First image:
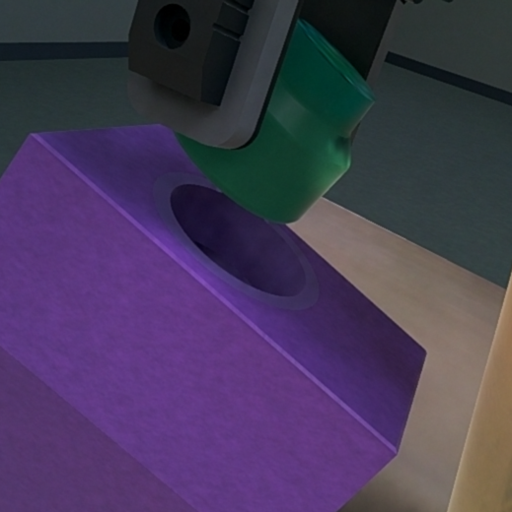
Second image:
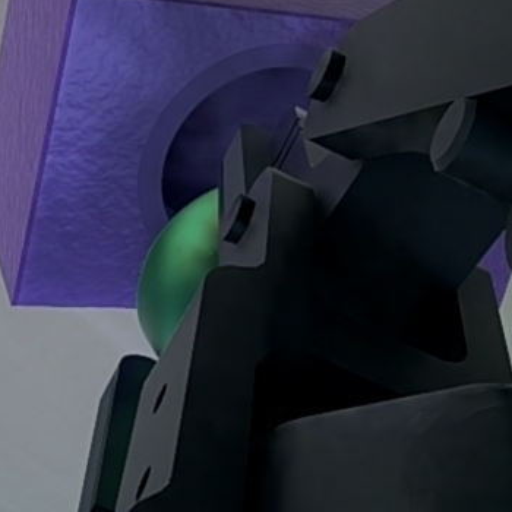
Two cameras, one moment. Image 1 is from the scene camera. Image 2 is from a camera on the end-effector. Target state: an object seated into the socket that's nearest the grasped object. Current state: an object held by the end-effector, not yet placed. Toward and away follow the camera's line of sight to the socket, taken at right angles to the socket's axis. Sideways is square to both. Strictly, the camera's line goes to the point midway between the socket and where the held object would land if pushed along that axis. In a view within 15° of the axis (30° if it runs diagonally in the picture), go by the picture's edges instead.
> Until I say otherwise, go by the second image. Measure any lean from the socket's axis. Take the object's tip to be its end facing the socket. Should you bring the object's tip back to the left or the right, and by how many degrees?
The right, 3°

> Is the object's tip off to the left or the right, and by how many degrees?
The left, 3°

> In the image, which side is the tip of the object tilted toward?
Left

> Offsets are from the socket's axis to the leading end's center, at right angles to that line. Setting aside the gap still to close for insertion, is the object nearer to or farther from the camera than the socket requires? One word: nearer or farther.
farther

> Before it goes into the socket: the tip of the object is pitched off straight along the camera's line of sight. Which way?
Toward the lens

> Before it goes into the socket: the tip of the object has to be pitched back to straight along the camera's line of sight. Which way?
Away from the lens

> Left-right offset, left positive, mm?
12.5 mm

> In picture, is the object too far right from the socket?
No
